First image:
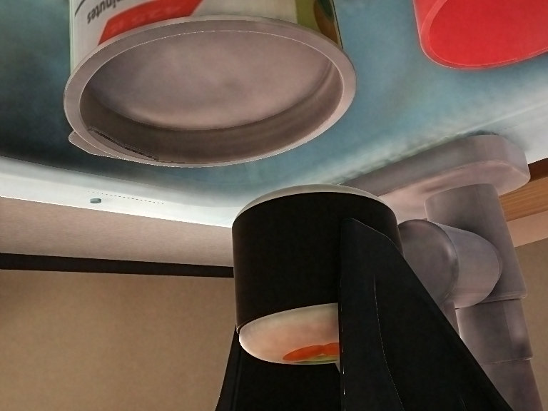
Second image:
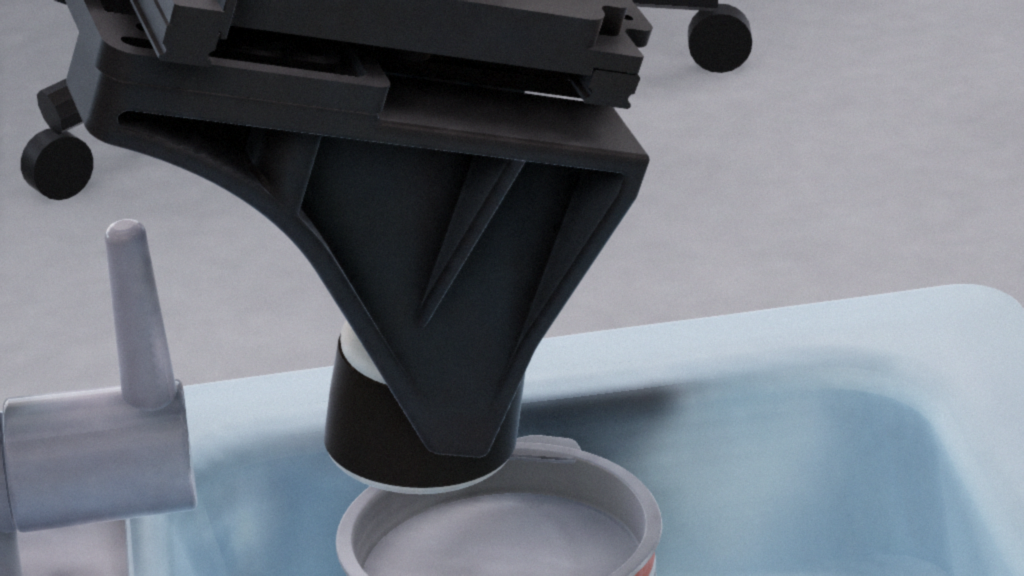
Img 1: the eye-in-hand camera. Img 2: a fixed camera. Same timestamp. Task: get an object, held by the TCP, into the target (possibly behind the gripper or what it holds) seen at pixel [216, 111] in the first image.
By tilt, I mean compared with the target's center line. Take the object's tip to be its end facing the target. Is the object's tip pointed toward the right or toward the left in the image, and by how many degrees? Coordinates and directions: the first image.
Toward the right, 2°
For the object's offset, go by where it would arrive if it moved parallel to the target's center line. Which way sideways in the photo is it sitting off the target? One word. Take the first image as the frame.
right
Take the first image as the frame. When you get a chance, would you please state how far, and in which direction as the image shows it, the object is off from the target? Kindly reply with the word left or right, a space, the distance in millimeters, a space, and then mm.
right 19 mm
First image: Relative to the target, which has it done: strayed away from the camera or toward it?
away
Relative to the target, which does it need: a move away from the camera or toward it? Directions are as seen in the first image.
toward
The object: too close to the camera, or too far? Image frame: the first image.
Too far
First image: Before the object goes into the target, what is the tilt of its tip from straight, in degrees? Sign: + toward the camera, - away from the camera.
-11°
